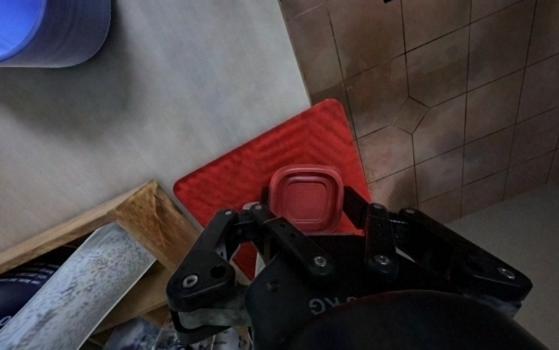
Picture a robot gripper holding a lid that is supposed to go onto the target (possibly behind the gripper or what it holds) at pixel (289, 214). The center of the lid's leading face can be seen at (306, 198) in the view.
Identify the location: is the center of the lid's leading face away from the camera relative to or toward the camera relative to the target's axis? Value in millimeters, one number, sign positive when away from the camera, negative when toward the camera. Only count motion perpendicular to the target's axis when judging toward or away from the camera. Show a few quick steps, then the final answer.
Leading end at (306, 198), target at (289, 214)
Gap along the axis ≈ 20.0 mm
Pushed straight on, it lands at (301, 188)
Its miss has a component of 20.1 px toward the camera
Scale that way ≈ 0.78 px/mm
Offset = 20.1 / 0.78 = 25.8 mm
Final answer: -25.8
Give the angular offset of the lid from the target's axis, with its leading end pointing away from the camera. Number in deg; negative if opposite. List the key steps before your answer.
Leading end at (306, 198)
10 mm back along its center line: (308, 201)
If it were straight, that would be at (308, 204)
The difference has a component of 2.4 px toward the camera
At about 0.93 px/mm, that's 2.4 / 0.93 = 2.6 mm
Its rear end leans asin(2.6 / 10) = 15° that way, so its leading end points away from the camera
Final answer: 15
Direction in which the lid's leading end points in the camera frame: [-0.05, -0.15, 0.99]
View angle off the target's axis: 37°
